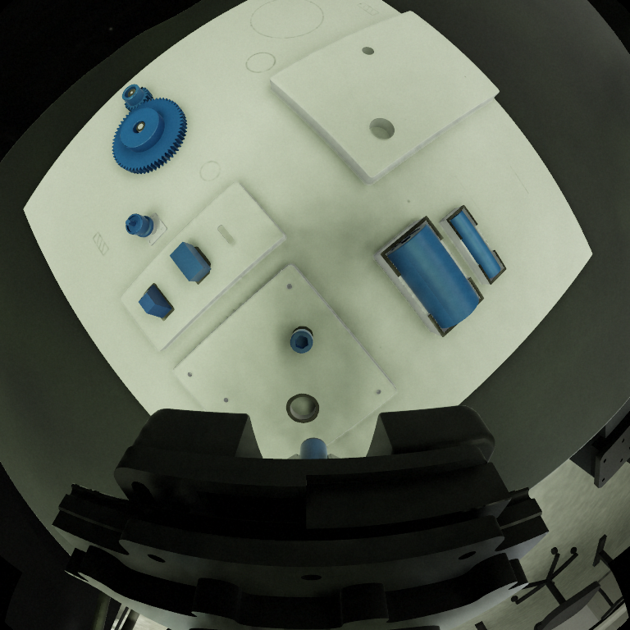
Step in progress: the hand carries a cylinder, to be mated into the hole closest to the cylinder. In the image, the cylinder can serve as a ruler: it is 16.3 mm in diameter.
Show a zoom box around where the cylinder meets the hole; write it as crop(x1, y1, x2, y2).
crop(240, 370, 350, 480)
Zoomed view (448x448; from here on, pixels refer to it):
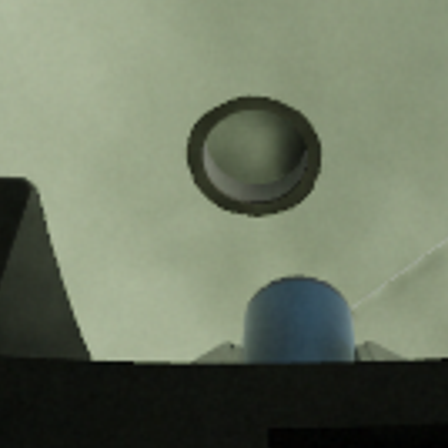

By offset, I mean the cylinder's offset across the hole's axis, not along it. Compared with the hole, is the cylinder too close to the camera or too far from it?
Too far

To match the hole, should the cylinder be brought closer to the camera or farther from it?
Closer

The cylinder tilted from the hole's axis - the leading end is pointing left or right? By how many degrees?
Right, 0.1 degrees
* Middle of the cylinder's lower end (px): (298, 322)
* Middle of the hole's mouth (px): (255, 157)
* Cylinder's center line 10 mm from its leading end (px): (298, 352)
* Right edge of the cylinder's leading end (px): (352, 323)
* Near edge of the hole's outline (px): (255, 109)
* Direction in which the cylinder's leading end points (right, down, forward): [-0.01, -0.02, 1.00]
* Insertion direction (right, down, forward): [-0.01, -0.11, 0.99]
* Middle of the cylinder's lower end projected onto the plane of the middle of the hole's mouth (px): (297, 247)
